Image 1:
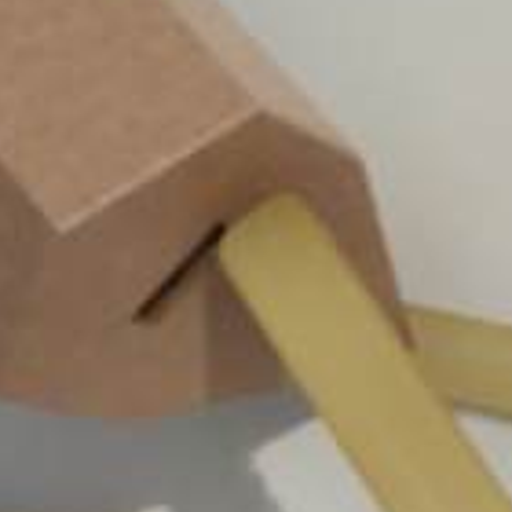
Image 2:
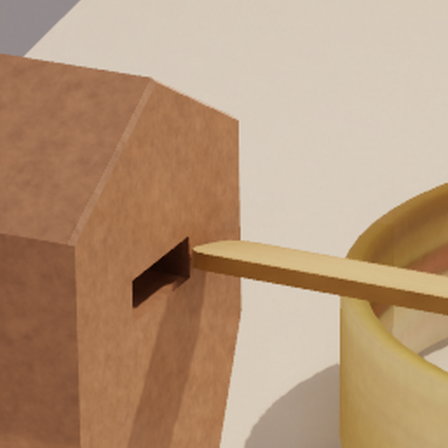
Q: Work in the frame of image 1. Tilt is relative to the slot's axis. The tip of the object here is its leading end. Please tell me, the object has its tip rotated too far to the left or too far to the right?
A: Too far to the right.
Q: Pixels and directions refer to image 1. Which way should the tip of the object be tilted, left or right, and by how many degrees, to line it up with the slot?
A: Left, 6 degrees
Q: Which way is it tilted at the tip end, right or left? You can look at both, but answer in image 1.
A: right
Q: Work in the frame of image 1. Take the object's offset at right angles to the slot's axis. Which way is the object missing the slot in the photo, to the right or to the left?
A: It's missing it to the right.
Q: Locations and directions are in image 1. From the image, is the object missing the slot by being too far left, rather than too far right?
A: No
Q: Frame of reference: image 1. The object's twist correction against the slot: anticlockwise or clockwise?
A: The twist correction is anticlockwise.
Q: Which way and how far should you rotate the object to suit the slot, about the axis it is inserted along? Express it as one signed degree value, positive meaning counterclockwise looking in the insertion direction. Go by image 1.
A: +13°
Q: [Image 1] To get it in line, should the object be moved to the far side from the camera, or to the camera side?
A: To the far side from the camera, 1.9 mm.
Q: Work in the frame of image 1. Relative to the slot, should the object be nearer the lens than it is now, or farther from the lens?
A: Farther
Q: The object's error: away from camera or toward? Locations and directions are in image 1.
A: Toward the camera.
